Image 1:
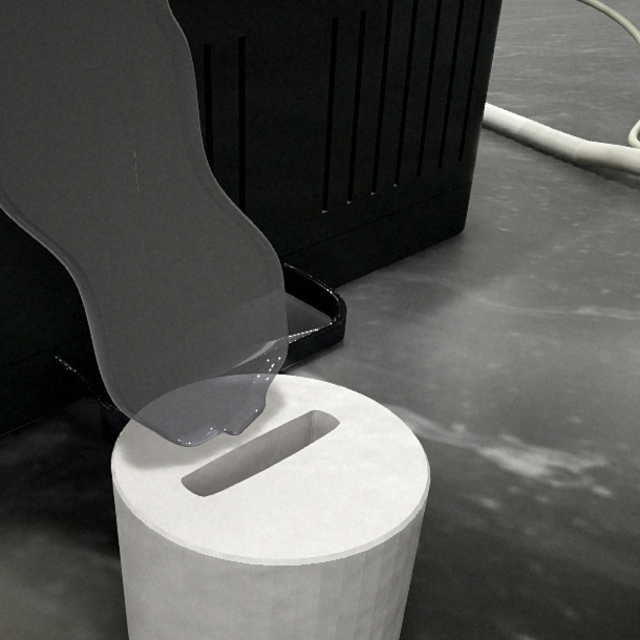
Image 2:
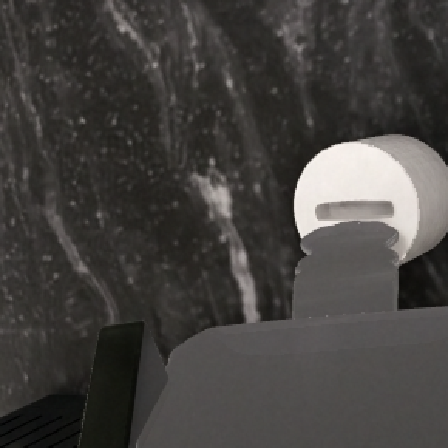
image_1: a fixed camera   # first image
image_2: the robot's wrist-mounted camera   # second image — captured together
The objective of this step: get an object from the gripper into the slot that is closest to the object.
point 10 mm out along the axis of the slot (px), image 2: [339, 214]
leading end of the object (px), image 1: [246, 422]

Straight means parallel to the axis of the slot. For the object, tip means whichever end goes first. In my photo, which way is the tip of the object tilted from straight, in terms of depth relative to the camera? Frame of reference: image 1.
Away from the camera

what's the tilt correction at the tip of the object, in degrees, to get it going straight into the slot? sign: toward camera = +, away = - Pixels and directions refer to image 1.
+14°

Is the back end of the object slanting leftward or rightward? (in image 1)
It slants leftward.
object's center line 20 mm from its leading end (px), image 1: [195, 317]
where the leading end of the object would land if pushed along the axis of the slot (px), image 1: [246, 435]

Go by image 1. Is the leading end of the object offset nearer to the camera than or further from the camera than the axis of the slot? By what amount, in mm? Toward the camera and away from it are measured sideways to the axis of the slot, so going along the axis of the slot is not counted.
3.6 mm further
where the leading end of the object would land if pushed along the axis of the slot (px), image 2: [352, 224]
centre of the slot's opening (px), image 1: [264, 451]
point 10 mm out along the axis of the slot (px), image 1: [267, 387]
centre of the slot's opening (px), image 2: [353, 210]
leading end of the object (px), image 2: [349, 225]
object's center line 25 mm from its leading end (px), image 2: [348, 241]
